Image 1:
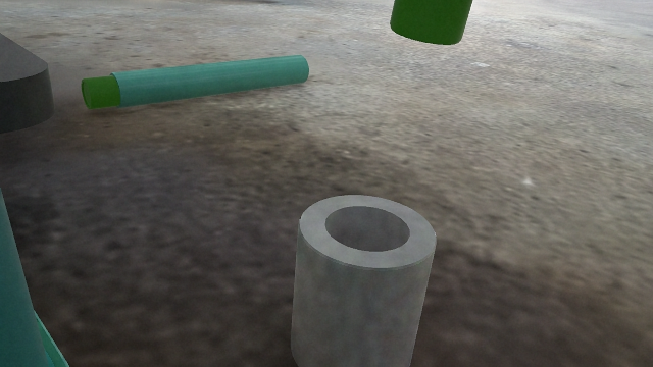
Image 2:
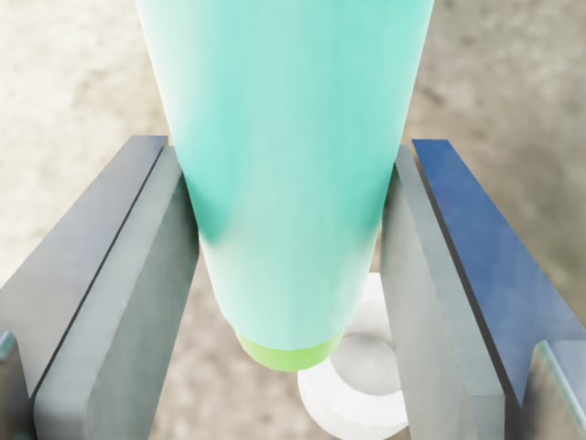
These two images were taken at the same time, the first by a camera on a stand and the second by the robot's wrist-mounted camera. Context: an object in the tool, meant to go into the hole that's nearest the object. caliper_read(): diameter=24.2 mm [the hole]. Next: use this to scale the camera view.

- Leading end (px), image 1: [424, 33]
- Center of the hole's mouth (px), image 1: [367, 227]
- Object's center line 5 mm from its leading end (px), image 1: [429, 15]
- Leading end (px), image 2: [289, 318]
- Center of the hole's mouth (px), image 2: [376, 346]
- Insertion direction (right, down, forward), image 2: [0.00, 0.38, 0.92]
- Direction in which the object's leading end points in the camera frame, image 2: [0.00, 0.47, 0.88]
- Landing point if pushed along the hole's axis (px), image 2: [291, 369]
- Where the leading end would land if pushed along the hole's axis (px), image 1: [397, 198]

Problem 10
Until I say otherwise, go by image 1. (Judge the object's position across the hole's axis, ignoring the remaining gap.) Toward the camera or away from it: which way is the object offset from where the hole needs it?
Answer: Away

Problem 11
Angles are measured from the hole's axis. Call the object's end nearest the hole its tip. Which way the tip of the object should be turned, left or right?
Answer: It should be turned to the right.

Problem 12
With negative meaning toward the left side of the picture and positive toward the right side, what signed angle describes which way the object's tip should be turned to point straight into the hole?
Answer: +4.5°

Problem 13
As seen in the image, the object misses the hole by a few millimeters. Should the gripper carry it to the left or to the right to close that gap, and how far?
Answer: To the left, 7.6 mm

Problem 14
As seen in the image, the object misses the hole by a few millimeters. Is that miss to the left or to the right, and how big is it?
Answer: To the right, 7.6 mm

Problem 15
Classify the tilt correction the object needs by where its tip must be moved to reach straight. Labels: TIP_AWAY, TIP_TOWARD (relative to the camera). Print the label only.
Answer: TIP_TOWARD

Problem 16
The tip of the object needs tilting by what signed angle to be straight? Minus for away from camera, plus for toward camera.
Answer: +3.4°

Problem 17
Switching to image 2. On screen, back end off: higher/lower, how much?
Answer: Higher, 5.6°

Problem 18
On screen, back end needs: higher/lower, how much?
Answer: Lower, 5.6°
